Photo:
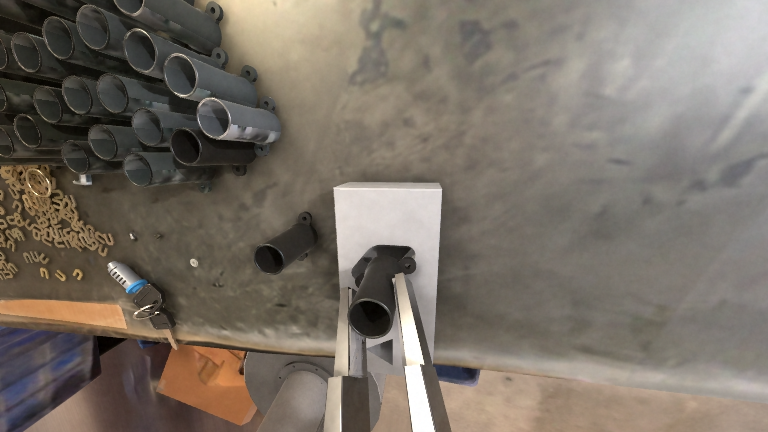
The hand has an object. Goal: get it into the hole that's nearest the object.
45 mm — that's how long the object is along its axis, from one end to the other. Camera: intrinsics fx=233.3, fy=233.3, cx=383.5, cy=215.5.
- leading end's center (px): (385, 272)
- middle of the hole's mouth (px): (382, 264)
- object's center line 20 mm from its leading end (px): (379, 289)
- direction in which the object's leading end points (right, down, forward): [0.17, -0.25, 0.95]
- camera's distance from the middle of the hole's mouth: 15.1 cm
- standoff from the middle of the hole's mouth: 0.5 mm
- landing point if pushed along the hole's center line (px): (385, 272)
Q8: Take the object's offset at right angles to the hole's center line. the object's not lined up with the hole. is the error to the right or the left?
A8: to the right
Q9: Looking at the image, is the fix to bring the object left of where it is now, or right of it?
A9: The fix is to bring it left.
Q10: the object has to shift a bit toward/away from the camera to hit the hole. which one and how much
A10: toward, 4.5 mm
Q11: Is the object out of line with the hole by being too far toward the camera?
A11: No
